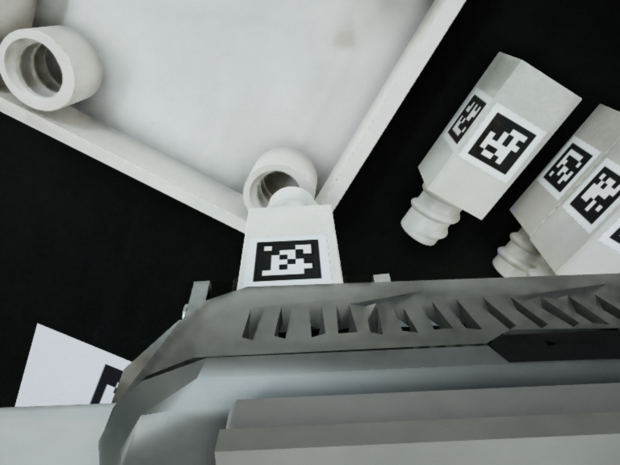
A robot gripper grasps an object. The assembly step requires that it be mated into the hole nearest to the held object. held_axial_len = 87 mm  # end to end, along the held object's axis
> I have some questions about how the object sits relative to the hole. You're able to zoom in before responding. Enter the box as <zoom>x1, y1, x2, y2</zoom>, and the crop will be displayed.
<zoom>230, 170, 430, 370</zoom>
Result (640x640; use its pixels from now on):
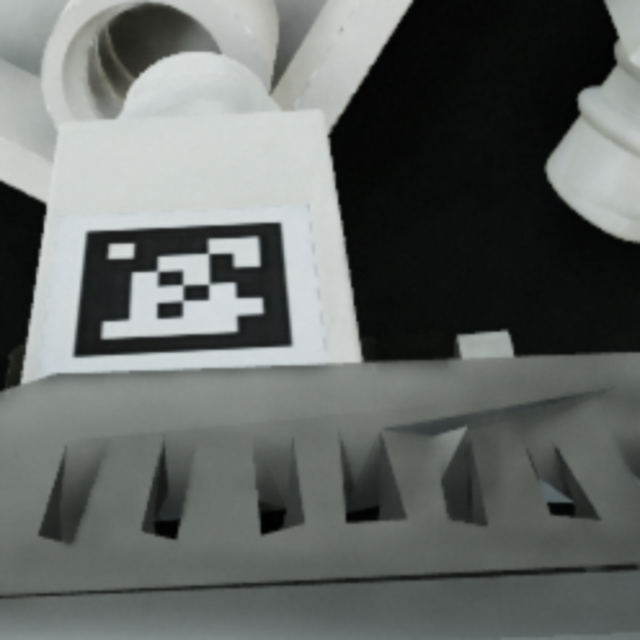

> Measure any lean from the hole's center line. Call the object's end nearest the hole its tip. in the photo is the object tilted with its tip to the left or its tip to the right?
left

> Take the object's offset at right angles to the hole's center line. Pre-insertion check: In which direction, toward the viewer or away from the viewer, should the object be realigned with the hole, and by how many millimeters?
Away from the viewer, 3 mm

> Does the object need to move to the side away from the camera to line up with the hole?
Yes

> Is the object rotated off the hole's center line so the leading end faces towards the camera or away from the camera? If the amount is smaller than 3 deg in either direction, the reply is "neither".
towards

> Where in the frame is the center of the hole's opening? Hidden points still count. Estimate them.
(147, 81)

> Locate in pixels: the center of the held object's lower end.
(198, 114)

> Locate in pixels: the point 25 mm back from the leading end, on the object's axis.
(199, 220)

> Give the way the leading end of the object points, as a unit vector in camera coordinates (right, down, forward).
[-0.04, -0.55, 0.83]

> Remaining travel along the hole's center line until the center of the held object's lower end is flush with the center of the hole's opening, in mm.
12 mm

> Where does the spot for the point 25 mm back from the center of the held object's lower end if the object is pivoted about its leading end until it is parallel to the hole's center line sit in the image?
(175, 201)

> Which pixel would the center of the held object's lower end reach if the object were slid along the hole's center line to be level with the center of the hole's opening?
(207, 79)
